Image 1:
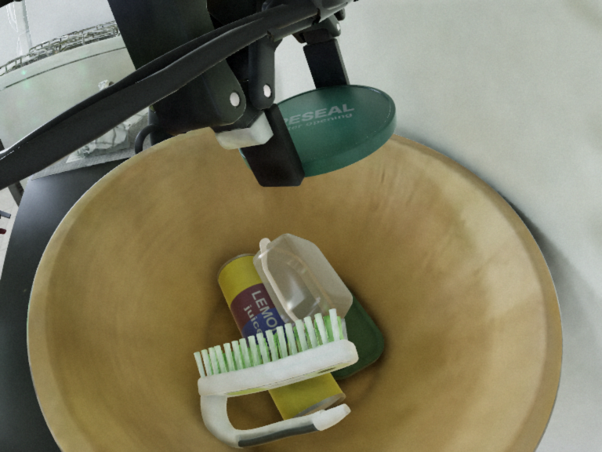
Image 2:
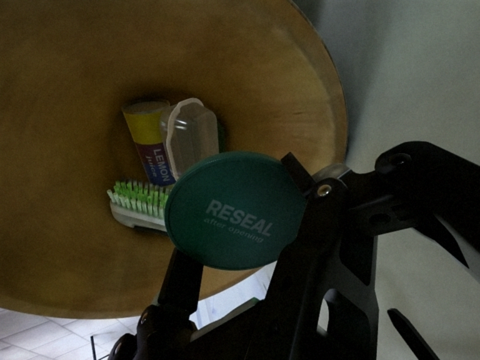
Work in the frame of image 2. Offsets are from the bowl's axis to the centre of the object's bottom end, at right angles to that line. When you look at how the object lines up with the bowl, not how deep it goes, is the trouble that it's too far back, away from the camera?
No

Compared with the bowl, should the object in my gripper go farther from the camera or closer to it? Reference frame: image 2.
It should go farther from the camera.

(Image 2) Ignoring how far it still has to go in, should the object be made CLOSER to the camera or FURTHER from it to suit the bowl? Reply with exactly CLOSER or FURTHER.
FURTHER

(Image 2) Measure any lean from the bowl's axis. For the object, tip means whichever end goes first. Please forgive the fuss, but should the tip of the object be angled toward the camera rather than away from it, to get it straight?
Yes

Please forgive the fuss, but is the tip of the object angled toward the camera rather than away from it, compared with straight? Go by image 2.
No

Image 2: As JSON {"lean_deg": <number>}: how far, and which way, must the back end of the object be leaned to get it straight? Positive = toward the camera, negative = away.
{"lean_deg": -12}

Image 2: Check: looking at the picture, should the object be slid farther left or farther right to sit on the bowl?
Farther left

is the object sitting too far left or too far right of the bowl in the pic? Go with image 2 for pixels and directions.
too far right

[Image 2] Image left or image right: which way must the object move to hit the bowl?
Image left

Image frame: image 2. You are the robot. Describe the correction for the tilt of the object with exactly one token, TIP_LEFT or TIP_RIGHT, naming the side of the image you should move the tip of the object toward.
TIP_LEFT

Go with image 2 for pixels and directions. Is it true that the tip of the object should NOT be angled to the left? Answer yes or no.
no

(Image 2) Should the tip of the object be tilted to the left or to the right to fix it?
The tip should be tilted to the left.
